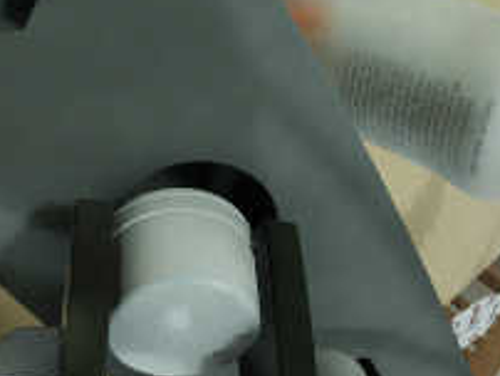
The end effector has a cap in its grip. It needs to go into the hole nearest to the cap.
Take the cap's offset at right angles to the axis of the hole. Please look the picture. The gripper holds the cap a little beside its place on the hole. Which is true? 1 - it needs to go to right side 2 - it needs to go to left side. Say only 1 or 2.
1

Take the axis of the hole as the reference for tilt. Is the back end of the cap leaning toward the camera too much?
No
